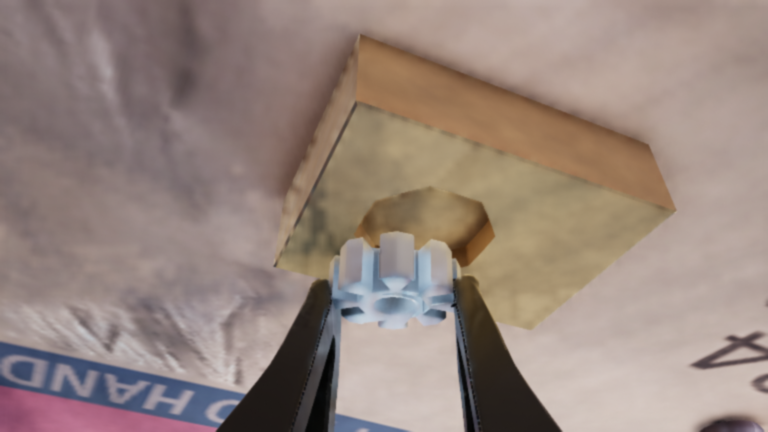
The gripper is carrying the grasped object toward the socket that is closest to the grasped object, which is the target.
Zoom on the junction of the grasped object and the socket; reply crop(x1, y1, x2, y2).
crop(140, 32, 540, 432)
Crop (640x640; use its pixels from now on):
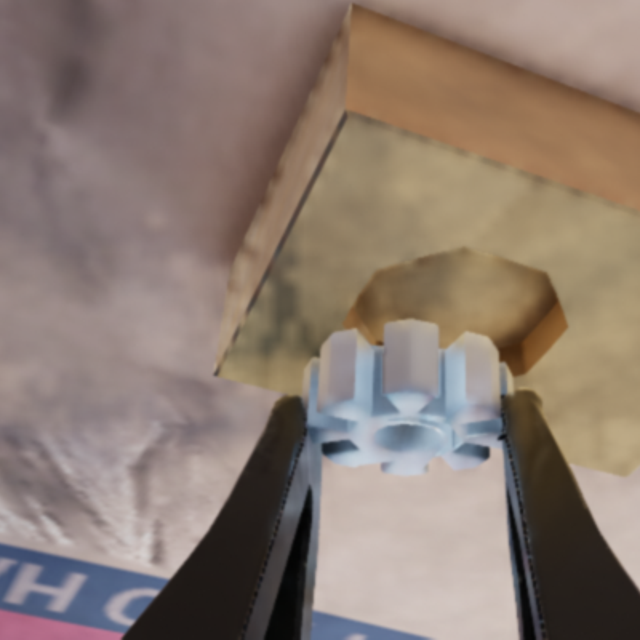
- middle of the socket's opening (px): [455, 325]
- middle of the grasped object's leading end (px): [408, 368]
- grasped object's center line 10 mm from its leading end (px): [407, 426]
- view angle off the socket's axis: 51°
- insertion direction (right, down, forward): [0.00, -0.75, 0.66]
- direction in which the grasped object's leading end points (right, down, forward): [0.02, -0.85, 0.52]
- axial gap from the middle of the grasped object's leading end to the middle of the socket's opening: 10.4 mm
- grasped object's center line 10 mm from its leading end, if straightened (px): [408, 421]
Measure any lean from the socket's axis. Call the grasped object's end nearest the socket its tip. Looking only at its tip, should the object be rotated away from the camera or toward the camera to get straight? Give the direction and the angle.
Away from the camera, 10°
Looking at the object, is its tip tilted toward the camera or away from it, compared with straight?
toward
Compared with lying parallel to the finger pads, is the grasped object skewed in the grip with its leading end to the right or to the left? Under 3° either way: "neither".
neither
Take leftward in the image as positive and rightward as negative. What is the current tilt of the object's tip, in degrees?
-2°
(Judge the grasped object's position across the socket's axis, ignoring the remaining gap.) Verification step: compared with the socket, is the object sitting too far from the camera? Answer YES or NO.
NO
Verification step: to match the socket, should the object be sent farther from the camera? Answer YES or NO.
YES
